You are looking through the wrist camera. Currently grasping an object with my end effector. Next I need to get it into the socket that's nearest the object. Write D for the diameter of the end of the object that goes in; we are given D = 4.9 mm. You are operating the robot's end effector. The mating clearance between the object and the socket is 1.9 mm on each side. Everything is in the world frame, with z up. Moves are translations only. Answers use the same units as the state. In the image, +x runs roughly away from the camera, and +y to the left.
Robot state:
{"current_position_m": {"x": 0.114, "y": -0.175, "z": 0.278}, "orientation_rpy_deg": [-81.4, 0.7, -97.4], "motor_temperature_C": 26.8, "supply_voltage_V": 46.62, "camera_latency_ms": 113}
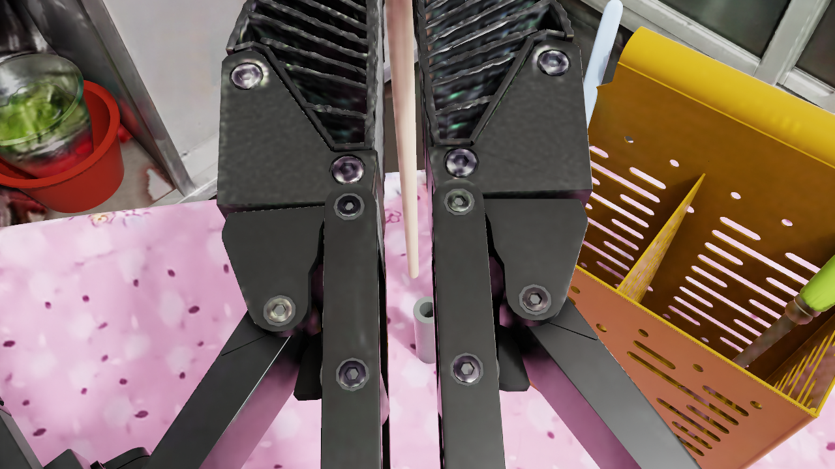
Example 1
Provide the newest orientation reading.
[-81.4, 0.7, -97.4]

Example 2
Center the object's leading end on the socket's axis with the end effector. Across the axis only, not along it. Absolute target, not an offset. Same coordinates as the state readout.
{"x": 0.115, "y": -0.181, "z": 0.278}
